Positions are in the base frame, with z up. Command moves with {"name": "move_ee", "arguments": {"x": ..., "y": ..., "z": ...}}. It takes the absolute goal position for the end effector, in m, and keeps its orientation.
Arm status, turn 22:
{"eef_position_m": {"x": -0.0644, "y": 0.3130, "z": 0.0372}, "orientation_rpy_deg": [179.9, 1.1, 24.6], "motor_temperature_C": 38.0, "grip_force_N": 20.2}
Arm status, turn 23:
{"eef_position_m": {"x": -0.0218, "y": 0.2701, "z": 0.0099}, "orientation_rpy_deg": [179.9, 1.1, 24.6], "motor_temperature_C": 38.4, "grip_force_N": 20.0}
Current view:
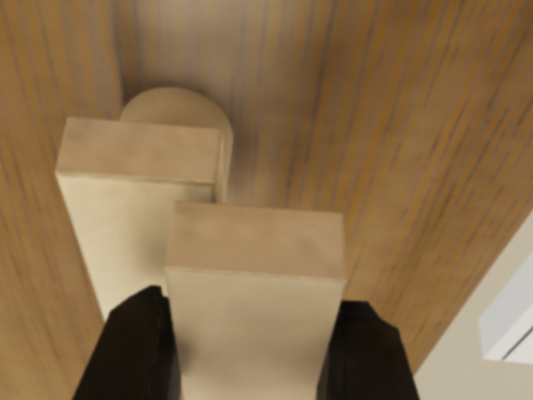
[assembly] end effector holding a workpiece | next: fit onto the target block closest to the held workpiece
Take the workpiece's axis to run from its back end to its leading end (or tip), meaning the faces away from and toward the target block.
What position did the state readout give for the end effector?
{"x": -0.0218, "y": 0.2701, "z": 0.0099}
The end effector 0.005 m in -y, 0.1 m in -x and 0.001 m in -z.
{"name": "move_ee", "arguments": {"x": -0.1218, "y": 0.2651, "z": 0.0089}}
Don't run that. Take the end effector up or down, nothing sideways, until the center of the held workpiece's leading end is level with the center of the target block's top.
{"name": "move_ee", "arguments": {"x": -0.0218, "y": 0.2701, "z": 0.0033}}
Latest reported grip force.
20.0 N
